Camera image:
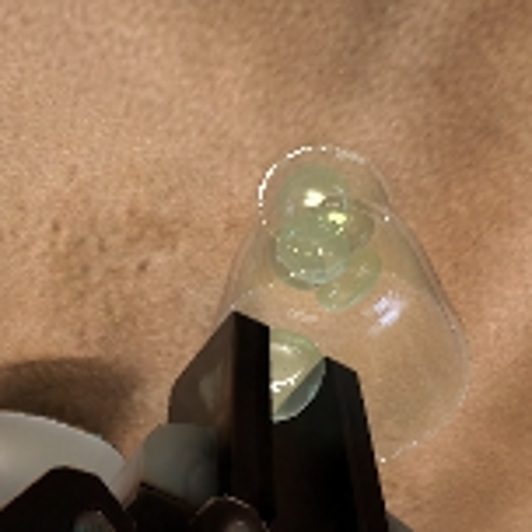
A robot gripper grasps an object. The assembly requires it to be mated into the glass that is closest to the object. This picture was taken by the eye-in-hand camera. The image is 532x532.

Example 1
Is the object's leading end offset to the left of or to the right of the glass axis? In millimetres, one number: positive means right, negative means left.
-11.8
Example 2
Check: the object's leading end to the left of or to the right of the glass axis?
left
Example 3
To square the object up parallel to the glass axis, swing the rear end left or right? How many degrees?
2° left
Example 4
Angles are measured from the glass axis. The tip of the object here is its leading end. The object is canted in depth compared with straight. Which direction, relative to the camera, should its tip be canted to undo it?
Toward the camera
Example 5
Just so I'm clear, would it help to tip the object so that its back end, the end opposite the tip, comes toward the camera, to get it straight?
No
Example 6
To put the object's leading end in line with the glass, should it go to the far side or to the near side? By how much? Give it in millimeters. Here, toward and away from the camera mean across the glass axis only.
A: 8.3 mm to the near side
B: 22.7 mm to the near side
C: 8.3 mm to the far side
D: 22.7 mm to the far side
C
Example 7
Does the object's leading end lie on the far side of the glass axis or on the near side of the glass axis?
near side
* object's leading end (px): (272, 361)
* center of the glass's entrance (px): (336, 376)
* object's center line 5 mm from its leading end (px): (272, 381)
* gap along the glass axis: 4.1 mm
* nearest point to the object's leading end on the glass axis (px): (338, 393)
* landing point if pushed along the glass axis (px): (273, 344)
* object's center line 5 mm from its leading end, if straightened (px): (272, 383)
